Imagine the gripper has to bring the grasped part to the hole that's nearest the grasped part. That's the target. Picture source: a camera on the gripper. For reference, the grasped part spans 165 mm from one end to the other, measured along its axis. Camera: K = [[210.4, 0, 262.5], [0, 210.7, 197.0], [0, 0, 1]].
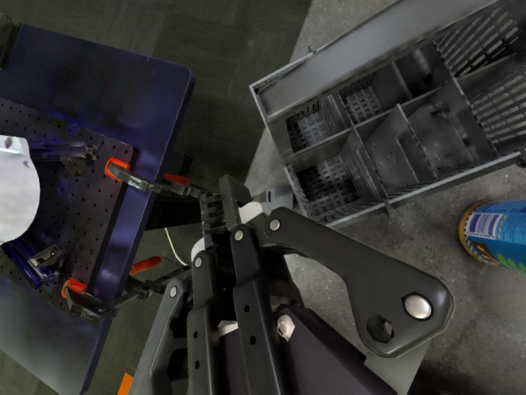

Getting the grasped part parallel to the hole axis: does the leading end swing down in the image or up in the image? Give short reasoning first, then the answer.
Leading end at (265, 196)
50 mm back along its center line: (257, 198)
If it were straight, that would be at (255, 193)
The difference has a component of 5.1 px down in the image
At about 1.0 px/mm, that's 5.1 / 1.0 = 5.1 mm
Its rear end leans asin(5.1 / 50) = 6° that way, so its leading end points up in the image
Final answer: Down

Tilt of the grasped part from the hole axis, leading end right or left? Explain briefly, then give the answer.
Leading end at (265, 196)
50 mm back along its center line: (257, 198)
If it were straight, that would be at (255, 193)
The difference has a component of 1.5 px right
At about 0.97 px/mm, that's 1.5 / 0.97 = 1.5 mm
Its rear end leans asin(1.5 / 50) = 2° that way, so its leading end points left
Final answer: Left

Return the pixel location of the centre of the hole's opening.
(269, 196)

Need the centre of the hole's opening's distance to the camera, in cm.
28.8 cm

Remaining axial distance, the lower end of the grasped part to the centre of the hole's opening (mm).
Unclear from nearly end-on: roughly 21 to 50 mm. A look from the side would help.

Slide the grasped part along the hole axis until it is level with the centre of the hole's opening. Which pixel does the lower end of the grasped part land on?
(269, 197)
